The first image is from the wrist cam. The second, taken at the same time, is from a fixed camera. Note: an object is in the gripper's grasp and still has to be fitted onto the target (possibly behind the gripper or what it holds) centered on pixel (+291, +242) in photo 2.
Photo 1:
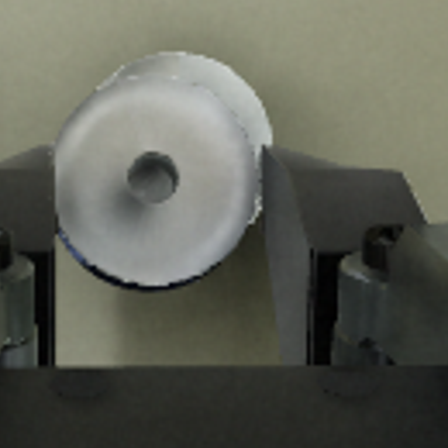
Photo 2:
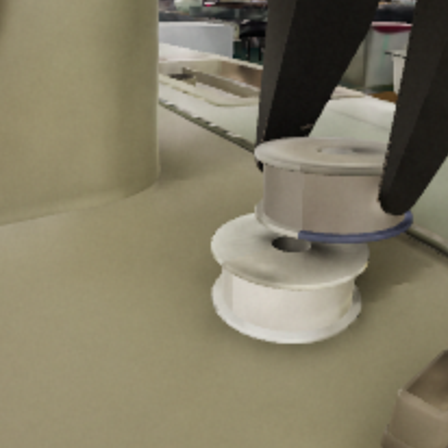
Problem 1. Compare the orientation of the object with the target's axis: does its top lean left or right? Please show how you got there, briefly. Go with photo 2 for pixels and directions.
Bottom at (333, 215)
10 mm back along its center line: (336, 154)
If it were straight, that would be at (340, 156)
The difference has a component of 3.4 px left
At about 6.41 px/mm, that's 3.4 / 6.41 = 0.5 mm
Its top leans asin(0.5 / 10) = 3° that way, so its bottom points right
Answer: left
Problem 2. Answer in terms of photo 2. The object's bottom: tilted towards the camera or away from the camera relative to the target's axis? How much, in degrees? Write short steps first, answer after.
Bottom at (333, 215)
10 mm back along its center line: (336, 154)
If it were straight, that would be at (340, 156)
The difference has a component of 1.8 px away from the camera
At about 1.89 px/mm, that's 1.8 / 1.89 = 1.0 mm
Its top leans asin(1.0 / 10) = 6° that way, so its bottom points towards the camera
Answer: towards, 6 degrees
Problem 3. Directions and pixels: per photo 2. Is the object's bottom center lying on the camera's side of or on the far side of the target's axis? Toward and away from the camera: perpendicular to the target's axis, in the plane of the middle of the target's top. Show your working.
Bottom at (333, 215), target at (291, 242)
Gap along the axis ≈ 4.3 mm
Pushed straight on, it lands at (331, 239)
Its miss has a component of 7.0 px away from the camera
Scale that way ≈ 2.76 px/mm
Offset = 7.0 / 2.76 = 2.5 mm
Answer: far side
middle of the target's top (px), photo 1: (173, 148)
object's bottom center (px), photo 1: (149, 190)
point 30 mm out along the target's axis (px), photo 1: (160, 97)
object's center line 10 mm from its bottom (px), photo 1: (153, 179)
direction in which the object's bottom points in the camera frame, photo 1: [-0.02, 0.22, 0.98]
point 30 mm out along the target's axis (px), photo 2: (306, 53)
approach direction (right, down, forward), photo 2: [-0.08, 0.91, 0.40]
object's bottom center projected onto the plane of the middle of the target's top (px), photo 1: (151, 196)
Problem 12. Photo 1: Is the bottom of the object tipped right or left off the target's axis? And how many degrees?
left, 6 degrees
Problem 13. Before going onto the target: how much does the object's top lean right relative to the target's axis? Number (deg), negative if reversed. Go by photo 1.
6
